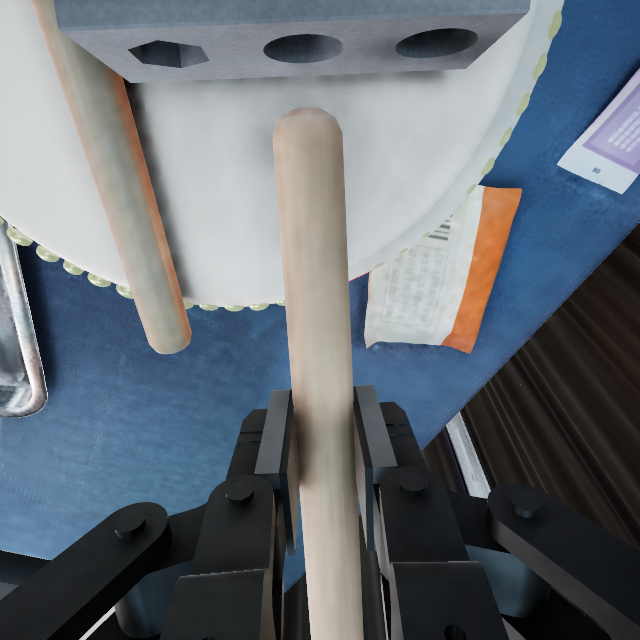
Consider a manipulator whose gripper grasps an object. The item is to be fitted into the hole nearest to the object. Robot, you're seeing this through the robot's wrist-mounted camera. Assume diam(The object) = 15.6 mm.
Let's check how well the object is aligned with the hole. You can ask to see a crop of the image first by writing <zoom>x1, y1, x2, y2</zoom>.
<zoom>100, 0, 450, 350</zoom>
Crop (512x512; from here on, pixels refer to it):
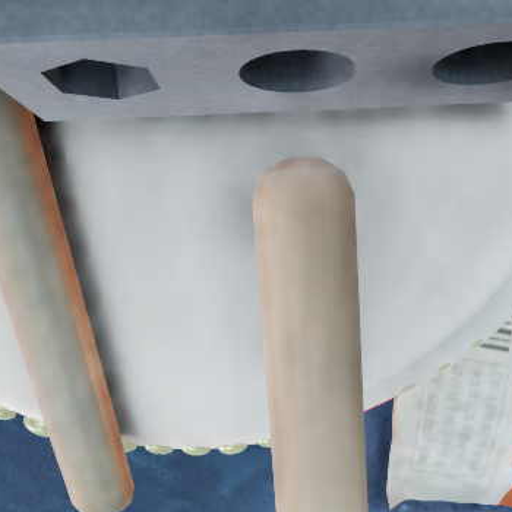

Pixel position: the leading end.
(301, 163)

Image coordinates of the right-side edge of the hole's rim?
(357, 70)

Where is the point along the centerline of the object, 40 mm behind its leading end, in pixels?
(316, 424)

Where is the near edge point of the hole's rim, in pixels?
(297, 49)

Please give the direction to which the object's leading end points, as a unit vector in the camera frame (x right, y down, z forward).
[-0.06, -0.97, -0.24]

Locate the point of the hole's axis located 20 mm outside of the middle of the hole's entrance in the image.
(305, 215)

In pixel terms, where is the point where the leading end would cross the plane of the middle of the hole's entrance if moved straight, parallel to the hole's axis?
(296, 68)

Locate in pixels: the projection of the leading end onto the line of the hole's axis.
(302, 165)

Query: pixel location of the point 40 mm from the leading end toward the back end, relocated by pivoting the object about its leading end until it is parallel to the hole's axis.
(314, 424)

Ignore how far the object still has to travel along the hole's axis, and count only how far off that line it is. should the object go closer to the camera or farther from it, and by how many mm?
farther from the camera, 2 mm

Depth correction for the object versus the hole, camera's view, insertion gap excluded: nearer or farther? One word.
farther

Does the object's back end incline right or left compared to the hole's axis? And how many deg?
right, 1 degree

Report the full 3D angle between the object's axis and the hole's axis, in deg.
1 degree
